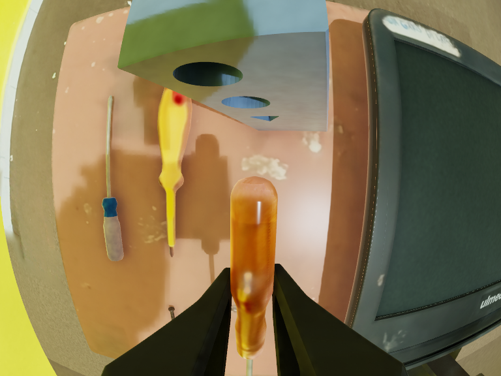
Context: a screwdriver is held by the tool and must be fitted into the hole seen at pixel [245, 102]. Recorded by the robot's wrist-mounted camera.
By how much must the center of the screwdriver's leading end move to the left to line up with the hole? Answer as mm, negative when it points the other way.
4.6
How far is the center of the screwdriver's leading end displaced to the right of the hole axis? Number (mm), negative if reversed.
4.6
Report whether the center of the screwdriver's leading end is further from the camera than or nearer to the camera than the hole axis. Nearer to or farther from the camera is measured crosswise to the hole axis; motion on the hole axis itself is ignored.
nearer
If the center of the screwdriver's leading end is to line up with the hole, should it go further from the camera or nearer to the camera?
further
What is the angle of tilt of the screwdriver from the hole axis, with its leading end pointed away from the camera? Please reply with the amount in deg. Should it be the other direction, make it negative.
-5
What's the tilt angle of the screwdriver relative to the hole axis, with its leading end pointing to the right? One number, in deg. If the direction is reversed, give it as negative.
-1
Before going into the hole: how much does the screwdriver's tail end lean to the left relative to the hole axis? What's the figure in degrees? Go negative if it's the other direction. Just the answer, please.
-1
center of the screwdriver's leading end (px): (254, 176)
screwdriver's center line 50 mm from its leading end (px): (251, 285)
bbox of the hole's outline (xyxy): [221, 96, 270, 108]
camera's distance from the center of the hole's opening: 11.1 cm
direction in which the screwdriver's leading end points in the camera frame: [0.02, -0.98, -0.19]
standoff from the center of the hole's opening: 32.9 mm
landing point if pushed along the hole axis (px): (256, 94)
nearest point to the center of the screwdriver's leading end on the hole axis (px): (243, 174)
